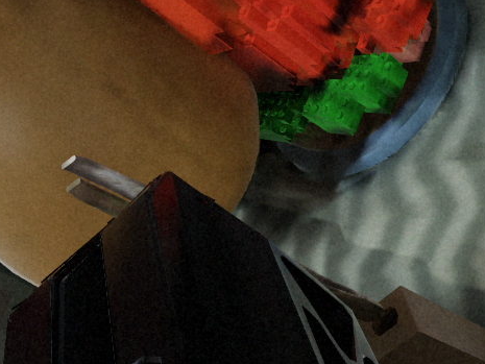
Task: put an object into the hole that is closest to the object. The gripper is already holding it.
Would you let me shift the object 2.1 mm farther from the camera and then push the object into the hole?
Not yet. That move goes the wrong way. Swing the object's back end 12° farther from the camera, pivoting on its leading end. Shift the object 2.1 mm closer to the camera. Then guide it straight in.
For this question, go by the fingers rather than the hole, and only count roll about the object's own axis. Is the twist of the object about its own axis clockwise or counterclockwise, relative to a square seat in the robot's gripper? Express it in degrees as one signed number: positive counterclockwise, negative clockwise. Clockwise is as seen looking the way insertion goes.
-12
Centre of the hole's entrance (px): [384, 321]
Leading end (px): [378, 315]
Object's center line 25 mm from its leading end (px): [324, 290]
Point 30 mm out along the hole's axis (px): [296, 281]
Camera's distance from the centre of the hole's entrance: 17.8 cm
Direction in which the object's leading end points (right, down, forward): [0.44, 0.30, 0.85]
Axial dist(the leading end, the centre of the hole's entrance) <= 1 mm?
Yes
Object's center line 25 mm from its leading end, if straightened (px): [306, 283]
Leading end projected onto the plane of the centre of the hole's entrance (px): [379, 316]
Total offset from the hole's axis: 2.1 mm
